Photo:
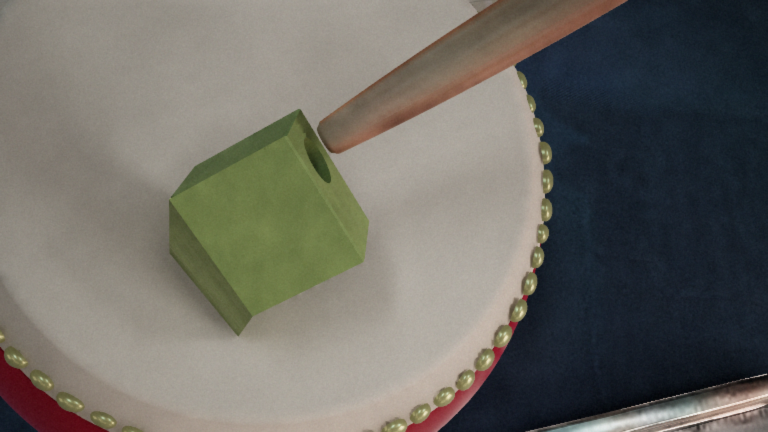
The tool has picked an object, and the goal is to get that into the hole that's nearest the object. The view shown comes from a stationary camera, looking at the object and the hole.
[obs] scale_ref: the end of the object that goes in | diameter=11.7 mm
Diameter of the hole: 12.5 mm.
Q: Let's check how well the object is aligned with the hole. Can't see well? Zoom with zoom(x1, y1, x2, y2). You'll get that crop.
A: zoom(280, 20, 470, 210)
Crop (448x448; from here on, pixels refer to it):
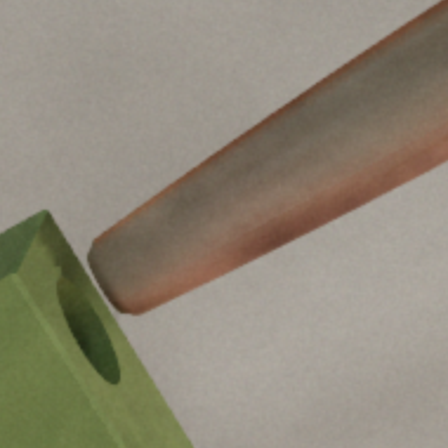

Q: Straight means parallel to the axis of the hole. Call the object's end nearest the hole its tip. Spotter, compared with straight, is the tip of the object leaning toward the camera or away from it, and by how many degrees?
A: Toward the camera, 4°

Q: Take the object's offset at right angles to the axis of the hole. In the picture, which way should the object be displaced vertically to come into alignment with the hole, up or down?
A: Down

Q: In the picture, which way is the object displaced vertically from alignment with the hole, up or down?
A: Up

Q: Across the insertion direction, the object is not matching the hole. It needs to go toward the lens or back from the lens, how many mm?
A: Toward the lens, 3.3 mm.

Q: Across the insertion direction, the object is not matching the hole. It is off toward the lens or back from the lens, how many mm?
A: Back from the lens, 3.3 mm.
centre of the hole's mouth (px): (89, 330)
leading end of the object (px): (105, 284)
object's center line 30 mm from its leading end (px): (353, 137)
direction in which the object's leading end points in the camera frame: [-0.86, 0.49, 0.16]
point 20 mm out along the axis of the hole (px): (257, 241)
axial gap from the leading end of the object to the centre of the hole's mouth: 3.1 mm
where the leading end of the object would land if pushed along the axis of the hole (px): (80, 297)
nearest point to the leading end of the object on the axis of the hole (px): (114, 317)
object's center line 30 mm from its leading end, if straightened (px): (358, 148)
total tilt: 4°
